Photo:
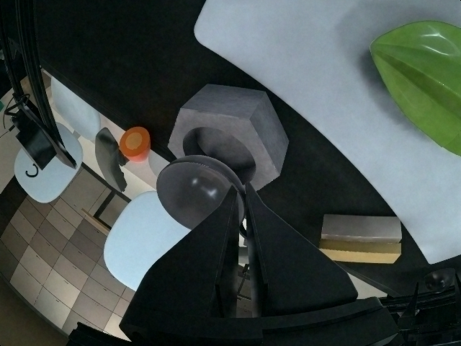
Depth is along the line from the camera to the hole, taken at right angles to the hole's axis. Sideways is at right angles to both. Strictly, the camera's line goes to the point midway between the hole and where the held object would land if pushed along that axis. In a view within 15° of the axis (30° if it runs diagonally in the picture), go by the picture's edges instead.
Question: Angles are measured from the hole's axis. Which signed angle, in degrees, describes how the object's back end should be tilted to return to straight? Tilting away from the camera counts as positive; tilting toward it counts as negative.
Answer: +17°
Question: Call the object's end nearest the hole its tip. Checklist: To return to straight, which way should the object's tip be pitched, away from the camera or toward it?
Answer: The tip should be pitched 17° toward the camera.
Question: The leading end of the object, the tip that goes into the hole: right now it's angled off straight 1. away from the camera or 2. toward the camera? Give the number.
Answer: 1
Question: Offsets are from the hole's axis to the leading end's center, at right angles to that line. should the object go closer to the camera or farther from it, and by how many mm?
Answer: closer to the camera, 10.5 mm
